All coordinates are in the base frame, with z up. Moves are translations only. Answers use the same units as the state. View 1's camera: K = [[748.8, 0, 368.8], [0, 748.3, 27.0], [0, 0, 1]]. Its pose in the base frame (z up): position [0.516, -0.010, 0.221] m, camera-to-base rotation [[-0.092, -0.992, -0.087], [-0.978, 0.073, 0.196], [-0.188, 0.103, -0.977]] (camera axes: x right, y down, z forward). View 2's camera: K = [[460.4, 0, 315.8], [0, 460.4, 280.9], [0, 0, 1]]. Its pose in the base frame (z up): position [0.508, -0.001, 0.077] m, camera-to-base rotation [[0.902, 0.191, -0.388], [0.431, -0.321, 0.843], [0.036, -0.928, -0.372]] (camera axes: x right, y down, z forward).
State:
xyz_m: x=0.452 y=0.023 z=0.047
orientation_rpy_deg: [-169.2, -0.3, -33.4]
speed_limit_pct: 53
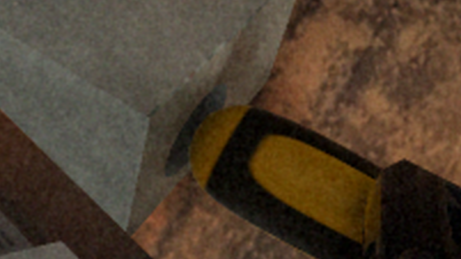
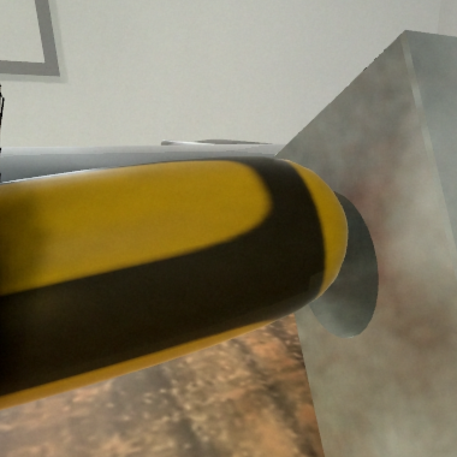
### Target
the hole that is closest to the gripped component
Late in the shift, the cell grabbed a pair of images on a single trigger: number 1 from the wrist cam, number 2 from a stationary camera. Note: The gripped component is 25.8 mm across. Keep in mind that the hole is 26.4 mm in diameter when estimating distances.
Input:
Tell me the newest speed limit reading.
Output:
53%
